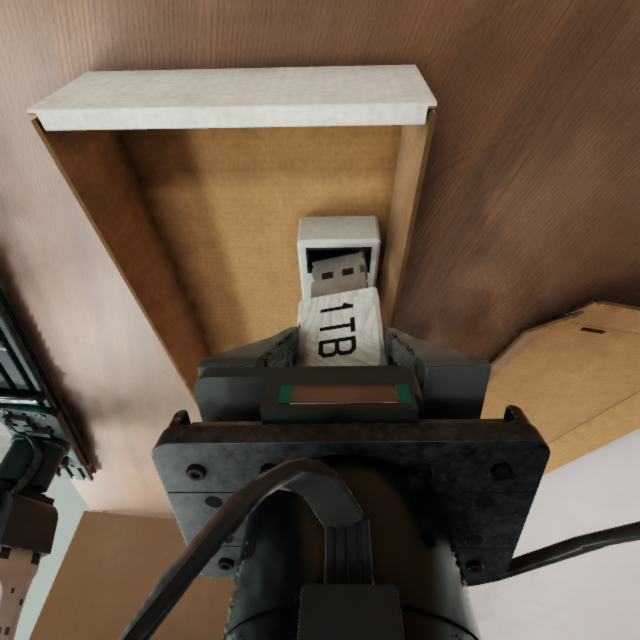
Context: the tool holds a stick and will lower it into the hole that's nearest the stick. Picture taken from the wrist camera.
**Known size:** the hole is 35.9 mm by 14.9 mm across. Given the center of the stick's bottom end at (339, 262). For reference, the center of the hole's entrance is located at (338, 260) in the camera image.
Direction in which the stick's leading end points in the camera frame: [0.02, -0.75, 0.66]
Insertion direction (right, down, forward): [0.02, -0.75, 0.66]
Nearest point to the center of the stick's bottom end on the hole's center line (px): (338, 262)
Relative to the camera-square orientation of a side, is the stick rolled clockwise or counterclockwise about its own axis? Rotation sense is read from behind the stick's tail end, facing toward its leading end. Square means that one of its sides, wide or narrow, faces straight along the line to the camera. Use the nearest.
Counterclockwise
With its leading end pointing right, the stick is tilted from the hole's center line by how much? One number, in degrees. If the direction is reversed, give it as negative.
-0.1
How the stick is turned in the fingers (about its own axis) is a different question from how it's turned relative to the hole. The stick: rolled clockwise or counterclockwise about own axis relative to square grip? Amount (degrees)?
11.9° counterclockwise
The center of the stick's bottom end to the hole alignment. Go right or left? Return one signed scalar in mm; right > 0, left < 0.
-1
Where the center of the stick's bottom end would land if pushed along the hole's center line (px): (339, 260)
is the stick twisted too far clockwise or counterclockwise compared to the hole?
counterclockwise
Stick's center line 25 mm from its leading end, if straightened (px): (340, 288)
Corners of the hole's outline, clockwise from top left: (308, 250), (368, 249), (366, 270), (310, 271)
